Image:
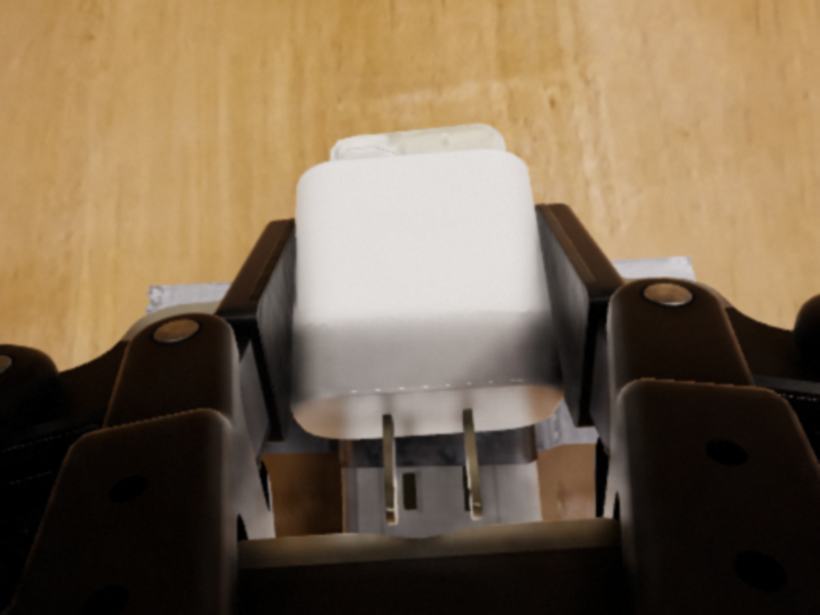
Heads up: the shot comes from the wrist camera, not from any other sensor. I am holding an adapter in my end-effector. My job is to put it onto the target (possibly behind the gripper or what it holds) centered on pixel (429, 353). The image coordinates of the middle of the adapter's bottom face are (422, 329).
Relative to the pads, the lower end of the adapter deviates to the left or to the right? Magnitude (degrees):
0°

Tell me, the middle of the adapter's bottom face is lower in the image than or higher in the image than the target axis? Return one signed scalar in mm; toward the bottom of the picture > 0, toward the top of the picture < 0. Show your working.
Lower end at (422, 329), target at (429, 353)
Gap along the axis ≈ 11.8 mm
Pushed straight on, it lands at (427, 339)
Its miss has a component of 13.8 px toward the top of the picture
Scale that way ≈ 4.6 px/mm
Offset = 13.8 / 4.6 = 3.0 mm
So: -3.0

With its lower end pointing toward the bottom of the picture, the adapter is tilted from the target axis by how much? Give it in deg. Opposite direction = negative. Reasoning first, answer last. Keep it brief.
Lower end at (422, 329)
20 mm back along its center line: (418, 283)
If it were straight, that would be at (412, 307)
The difference has a component of 24.5 px toward the top of the picture
At about 5.88 px/mm, that's 24.5 / 5.88 = 4.2 mm
Its back end leans asin(4.2 / 20) = 12° that way, so its lower end points toward the bottom of the picture
So: 12

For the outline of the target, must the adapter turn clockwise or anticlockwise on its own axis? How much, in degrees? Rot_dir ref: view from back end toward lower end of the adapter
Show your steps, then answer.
Across its lower end, its midline runs from (336, 335) to (509, 323)
Matched to the target, that would run from (336, 333) to (509, 325)
So it's rolled about 1° anticlockwise
So: 1° clockwise

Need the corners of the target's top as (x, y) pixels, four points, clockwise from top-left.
(337, 254), (512, 240), (532, 464), (341, 472)

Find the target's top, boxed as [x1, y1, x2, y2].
[337, 240, 532, 472]

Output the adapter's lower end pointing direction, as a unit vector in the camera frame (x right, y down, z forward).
[0.05, 0.42, 0.91]

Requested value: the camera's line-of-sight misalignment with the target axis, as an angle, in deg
9

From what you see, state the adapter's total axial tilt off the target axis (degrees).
12
